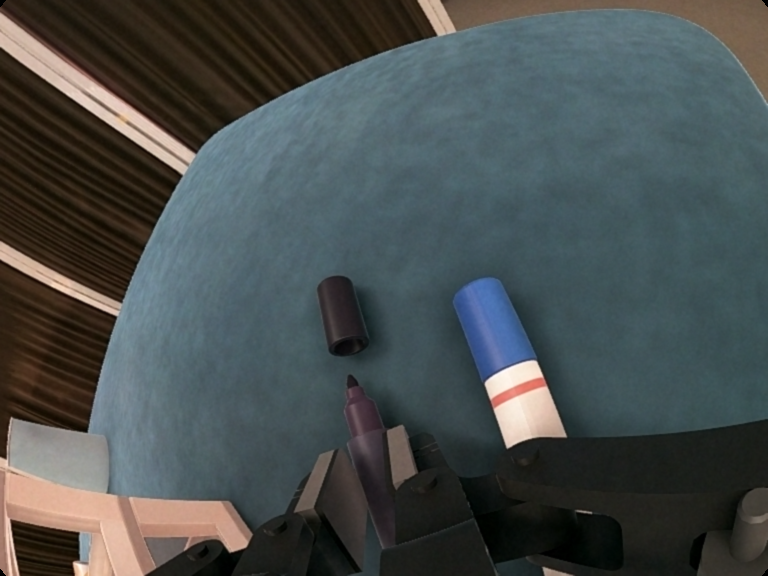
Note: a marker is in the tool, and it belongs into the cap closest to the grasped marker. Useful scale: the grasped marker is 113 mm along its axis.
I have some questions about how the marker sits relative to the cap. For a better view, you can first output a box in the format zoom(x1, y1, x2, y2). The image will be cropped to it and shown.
zoom(280, 310, 440, 470)
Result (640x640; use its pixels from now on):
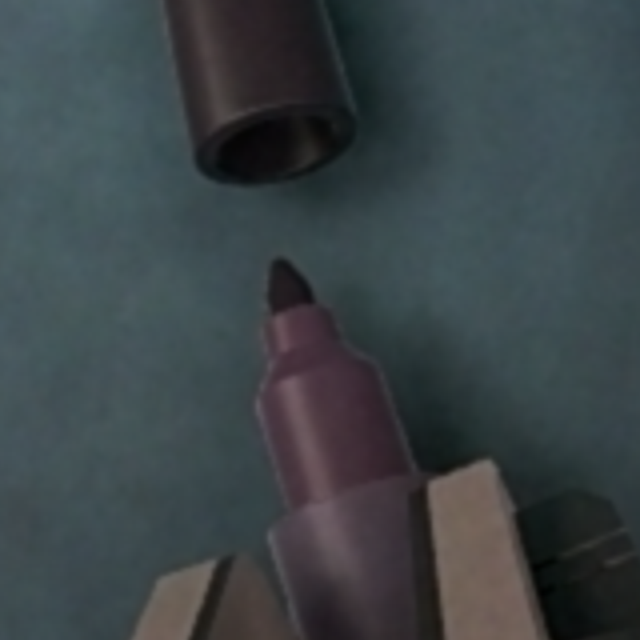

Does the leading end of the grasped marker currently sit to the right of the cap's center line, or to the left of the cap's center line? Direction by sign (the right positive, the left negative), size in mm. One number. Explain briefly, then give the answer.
Leading end at (277, 259), cap at (277, 148)
Gap along the axis ≈ 13.4 mm
Pushed straight in, it lands at (248, 140)
Its miss has a component of 26.0 px to the left
Scale that way ≈ 9.82 px/mm
Offset = 26.0 / 9.82 = 2.6 mm
Answer: -2.6

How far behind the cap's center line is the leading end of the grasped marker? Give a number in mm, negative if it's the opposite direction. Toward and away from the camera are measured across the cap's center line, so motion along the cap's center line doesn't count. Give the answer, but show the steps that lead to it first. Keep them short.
Leading end at (277, 259), cap at (277, 148)
Gap along the axis ≈ 13.4 mm
Pushed straight in, it lands at (248, 140)
Its miss has a component of 14.6 px toward the viewer
Scale that way ≈ 4.43 px/mm
Offset = 14.6 / 4.43 = 3.3 mm
Answer: -3.3

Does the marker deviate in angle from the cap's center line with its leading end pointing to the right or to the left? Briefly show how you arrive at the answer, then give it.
Leading end at (277, 259)
30 mm back along its center line: (373, 553)
If it were straight, that would be at (357, 560)
The difference has a component of 17.0 px to the right
At about 11.46 px/mm, that's 17.0 / 11.46 = 1.5 mm
Its rear end leans asin(1.5 / 30) = 3° that way, so its leading end points to the left
Answer: left
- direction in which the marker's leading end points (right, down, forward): [-0.32, -0.74, 0.59]
